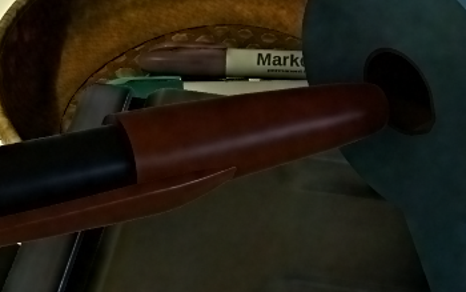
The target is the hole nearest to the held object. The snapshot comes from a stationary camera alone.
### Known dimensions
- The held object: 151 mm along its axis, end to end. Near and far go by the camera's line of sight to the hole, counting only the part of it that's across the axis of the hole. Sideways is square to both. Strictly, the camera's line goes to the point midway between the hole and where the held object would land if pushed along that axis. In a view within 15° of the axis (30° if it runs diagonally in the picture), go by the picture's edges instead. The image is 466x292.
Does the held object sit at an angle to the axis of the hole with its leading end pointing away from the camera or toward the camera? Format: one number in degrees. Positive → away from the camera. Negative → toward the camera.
-1
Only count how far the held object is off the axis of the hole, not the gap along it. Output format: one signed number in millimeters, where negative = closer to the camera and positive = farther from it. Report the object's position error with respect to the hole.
2
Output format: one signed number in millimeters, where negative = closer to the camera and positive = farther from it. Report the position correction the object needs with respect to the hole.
-2
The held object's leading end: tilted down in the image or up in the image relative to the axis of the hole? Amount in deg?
Down, 14°
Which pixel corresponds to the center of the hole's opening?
(398, 93)
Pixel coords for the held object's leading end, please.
(375, 106)
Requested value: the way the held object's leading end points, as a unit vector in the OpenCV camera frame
[0.89, -0.15, 0.44]
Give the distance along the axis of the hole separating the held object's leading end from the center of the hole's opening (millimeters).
3 mm
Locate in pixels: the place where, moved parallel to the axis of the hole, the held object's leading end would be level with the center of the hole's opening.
(391, 97)
